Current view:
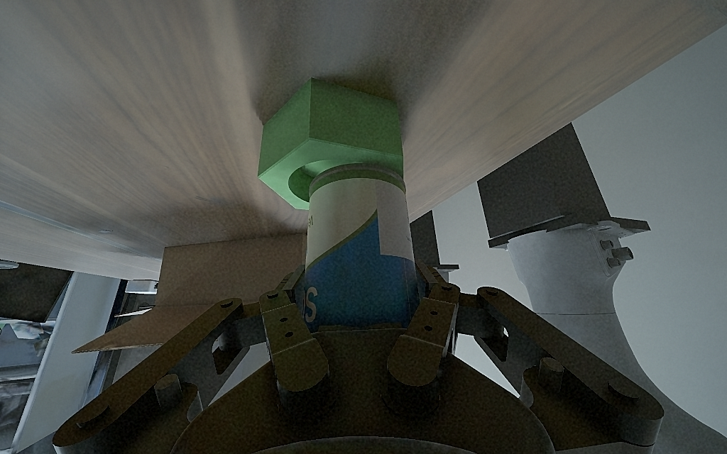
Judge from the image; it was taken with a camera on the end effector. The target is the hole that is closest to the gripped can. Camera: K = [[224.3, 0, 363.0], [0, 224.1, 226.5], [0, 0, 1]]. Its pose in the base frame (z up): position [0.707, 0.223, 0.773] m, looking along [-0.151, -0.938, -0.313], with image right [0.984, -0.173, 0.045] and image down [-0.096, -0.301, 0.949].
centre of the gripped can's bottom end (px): [357, 193]
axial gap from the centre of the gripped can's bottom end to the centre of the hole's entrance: 4 mm
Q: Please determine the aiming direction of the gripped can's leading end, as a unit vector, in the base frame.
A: [-0.01, -0.08, -1.00]
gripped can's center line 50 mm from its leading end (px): [360, 263]
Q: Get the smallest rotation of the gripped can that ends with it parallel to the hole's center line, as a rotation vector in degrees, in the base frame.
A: [4, 0, 0]
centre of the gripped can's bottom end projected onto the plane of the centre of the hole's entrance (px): [357, 188]
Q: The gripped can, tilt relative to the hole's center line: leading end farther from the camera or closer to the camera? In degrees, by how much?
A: farther, 4°
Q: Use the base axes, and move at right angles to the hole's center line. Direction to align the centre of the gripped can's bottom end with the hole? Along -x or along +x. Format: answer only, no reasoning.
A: -x
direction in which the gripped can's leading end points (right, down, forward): [-0.04, -0.92, 0.38]
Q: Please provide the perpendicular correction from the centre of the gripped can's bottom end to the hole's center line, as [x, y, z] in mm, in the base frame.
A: [-12.5, 4.1, 0.0]
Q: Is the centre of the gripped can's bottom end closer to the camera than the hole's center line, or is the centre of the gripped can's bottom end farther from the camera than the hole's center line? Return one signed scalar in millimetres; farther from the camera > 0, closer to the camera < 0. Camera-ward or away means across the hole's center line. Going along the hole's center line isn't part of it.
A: 1
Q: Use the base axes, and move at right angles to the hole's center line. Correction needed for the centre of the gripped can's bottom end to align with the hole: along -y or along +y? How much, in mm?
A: +y, 4 mm
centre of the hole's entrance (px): [338, 188]
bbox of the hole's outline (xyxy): [288, 159, 386, 207]
